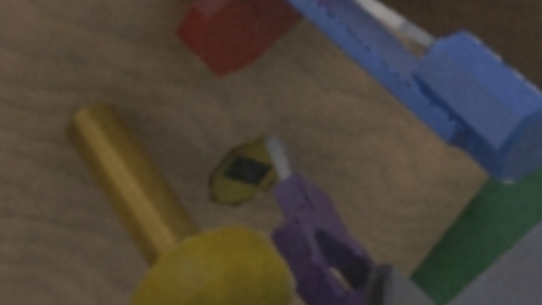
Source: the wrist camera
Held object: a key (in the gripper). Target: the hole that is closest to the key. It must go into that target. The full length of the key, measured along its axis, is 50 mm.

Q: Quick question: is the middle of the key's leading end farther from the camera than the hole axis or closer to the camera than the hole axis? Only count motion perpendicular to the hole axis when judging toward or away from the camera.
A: closer
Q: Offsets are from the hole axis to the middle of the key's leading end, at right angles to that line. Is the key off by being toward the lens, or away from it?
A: Toward the lens, 6.0 mm.
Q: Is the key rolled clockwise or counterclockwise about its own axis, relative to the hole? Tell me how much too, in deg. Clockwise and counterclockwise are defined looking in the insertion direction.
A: Unclear from this view: probably between 14.0° clockwise and 17.0° counterclockwise. A closer look or another angle would help.
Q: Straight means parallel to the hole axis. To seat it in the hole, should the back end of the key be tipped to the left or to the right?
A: right
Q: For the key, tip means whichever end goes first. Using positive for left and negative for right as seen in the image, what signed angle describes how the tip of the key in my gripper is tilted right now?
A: -11.8°
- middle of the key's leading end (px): (277, 140)
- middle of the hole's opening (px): (248, 171)
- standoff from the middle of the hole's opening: 3.0 mm
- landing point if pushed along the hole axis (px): (270, 132)
